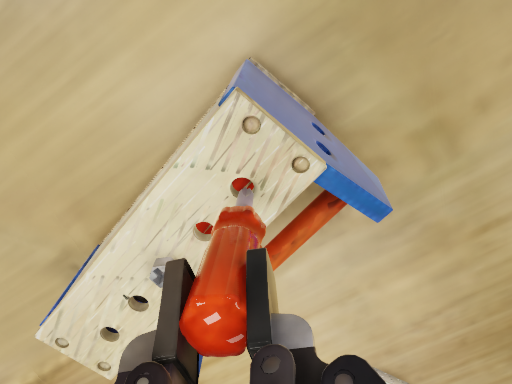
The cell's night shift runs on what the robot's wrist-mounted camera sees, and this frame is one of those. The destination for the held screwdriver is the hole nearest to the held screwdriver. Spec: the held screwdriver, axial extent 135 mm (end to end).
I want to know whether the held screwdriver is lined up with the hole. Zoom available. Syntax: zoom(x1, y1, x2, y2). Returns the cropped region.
zoom(200, 130, 300, 230)
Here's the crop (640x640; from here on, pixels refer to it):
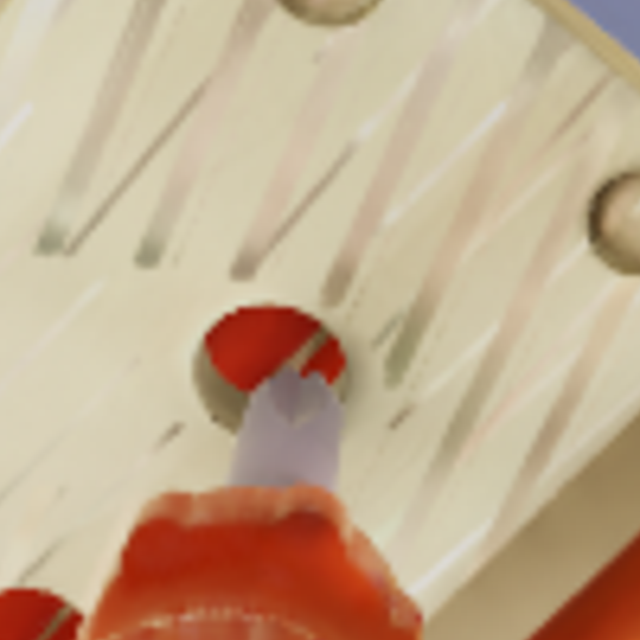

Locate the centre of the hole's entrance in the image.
(270, 374)

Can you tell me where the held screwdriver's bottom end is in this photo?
(300, 389)

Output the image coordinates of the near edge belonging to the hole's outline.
(282, 305)

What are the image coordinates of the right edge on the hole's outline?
(346, 388)

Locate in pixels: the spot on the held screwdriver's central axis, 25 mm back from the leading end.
(282, 483)

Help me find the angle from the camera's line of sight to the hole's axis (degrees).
26.2°

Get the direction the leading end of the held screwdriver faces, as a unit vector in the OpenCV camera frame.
[0.04, -0.32, 0.94]

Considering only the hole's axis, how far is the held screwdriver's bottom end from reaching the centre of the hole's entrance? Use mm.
2 mm

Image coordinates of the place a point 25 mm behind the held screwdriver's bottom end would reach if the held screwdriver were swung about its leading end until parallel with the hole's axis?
(278, 516)

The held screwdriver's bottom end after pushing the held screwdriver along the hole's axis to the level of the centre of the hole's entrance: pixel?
(302, 379)

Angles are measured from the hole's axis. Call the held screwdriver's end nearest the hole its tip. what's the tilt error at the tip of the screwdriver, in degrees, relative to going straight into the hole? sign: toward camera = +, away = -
-7.2°

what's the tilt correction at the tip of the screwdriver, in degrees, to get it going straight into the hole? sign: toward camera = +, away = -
+7.2°
